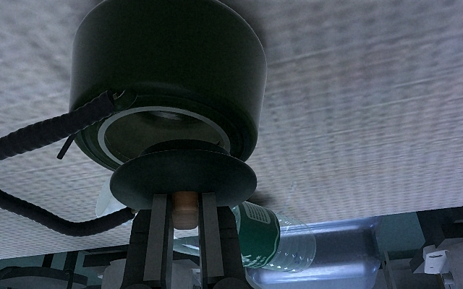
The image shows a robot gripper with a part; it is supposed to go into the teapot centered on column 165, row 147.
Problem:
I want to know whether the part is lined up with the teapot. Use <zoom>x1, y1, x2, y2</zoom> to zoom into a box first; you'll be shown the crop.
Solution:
<zoom>70, 9, 350, 289</zoom>
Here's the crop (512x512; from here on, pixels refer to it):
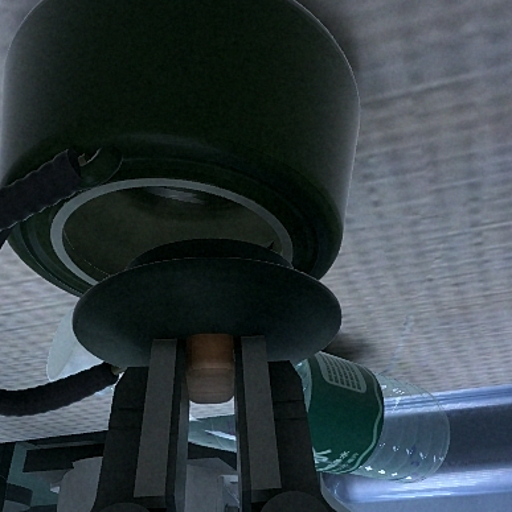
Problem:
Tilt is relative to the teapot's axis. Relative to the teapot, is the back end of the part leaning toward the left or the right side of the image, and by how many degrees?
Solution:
Toward the right side, 4 degrees
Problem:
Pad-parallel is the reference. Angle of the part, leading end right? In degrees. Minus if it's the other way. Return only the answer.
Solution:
0
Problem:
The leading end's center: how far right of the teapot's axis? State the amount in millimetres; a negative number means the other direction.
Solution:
9
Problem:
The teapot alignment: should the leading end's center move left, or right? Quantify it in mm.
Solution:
9 mm left
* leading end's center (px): (210, 283)
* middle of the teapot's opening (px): (175, 253)
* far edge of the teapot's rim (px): (173, 303)
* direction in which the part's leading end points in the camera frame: [-0.07, -0.85, 0.52]
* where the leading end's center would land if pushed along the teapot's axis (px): (212, 254)
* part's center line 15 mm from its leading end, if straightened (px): (206, 340)
